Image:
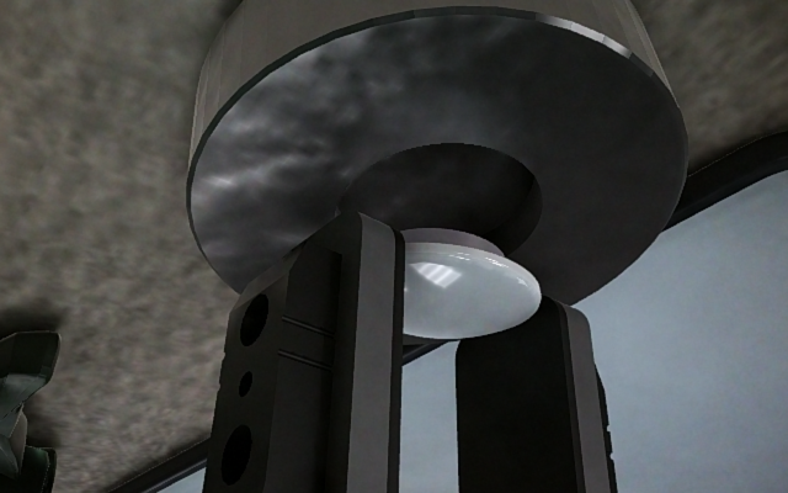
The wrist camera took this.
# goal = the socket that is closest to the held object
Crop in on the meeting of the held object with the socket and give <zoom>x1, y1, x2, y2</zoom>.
<zoom>300, 40, 680, 420</zoom>
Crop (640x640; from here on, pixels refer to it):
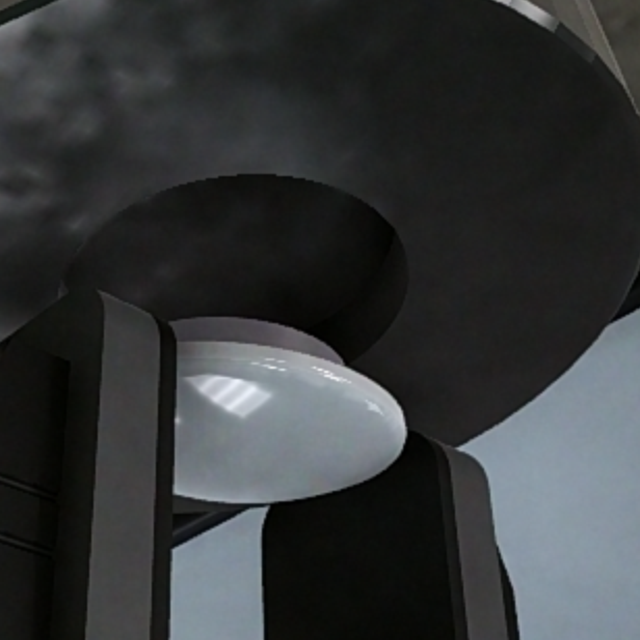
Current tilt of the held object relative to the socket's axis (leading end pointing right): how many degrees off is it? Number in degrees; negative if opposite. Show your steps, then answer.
Leading end at [233, 368]
10 mm back along its center line: [224, 476]
If it were straight, that would be at [246, 464]
The difference has a component of 23.8 px left
At about 12.13 px/mm, that's 23.8 / 12.13 = 2.0 mm
Its tail end leans asin(2.0 / 10) = 12° that way, so its leading end points right
=> 12
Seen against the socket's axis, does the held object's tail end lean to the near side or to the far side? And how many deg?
11° to the far side
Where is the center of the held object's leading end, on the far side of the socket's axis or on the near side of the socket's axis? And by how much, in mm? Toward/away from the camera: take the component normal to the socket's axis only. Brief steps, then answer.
Leading end at [233, 368], socket at [233, 300]
Gap along the axis ≈ 4.7 mm
Pushed straight in, it lands at [227, 326]
Its miss has a component of 24.9 px to the far side
Scale that way ≈ 7.17 px/mm
Offset = 24.9 / 7.17 = 3.5 mm
=> 3.5 mm to the far side
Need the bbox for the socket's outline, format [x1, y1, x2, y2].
[57, 174, 408, 402]
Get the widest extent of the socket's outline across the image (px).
353
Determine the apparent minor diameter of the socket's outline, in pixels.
224
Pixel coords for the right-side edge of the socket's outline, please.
[409, 275]
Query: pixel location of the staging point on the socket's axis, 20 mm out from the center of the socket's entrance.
[261, 496]
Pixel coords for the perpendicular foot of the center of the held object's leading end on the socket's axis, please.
[239, 342]
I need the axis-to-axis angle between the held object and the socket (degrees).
16
